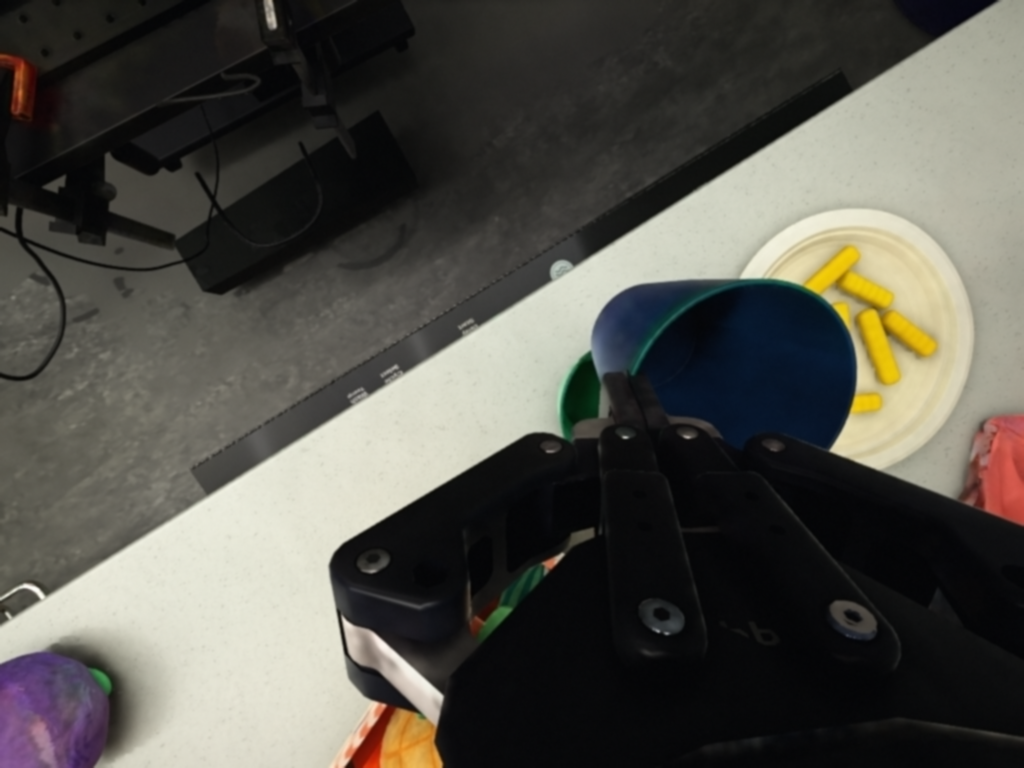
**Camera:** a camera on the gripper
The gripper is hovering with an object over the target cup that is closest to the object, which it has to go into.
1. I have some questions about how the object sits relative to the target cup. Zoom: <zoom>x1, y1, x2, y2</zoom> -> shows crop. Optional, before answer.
<zoom>360, 100, 910, 650</zoom>
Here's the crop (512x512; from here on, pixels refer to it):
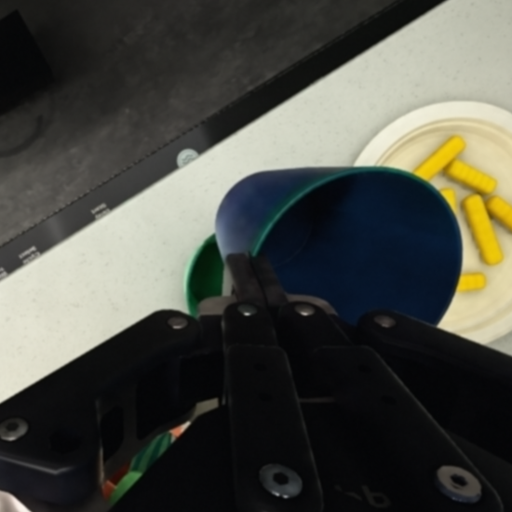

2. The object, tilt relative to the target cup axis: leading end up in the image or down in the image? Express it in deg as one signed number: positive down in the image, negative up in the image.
-14

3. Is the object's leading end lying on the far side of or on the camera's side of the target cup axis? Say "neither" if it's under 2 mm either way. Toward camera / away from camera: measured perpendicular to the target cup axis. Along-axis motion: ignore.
Camera's side

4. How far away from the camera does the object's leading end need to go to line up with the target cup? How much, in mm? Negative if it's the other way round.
11

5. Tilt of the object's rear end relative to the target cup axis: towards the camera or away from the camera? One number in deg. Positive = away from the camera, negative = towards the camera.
6

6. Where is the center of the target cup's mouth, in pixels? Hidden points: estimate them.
[256, 289]

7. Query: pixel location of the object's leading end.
[264, 222]

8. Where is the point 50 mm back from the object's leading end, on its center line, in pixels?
[311, 253]

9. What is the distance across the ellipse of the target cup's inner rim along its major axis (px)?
137 px

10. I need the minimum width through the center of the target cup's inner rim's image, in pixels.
132 px

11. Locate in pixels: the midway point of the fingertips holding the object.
[244, 278]

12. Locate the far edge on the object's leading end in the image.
[311, 230]

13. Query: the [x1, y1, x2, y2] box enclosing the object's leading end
[214, 169, 313, 270]

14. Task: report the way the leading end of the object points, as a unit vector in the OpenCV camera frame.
[-0.14, -0.33, 0.93]

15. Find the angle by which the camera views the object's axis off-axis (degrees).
26 deg

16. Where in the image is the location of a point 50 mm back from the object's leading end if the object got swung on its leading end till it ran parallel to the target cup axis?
[307, 220]

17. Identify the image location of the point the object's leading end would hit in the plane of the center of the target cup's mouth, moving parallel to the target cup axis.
[250, 222]

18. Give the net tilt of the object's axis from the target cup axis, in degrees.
15 deg

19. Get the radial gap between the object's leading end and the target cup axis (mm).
37 mm
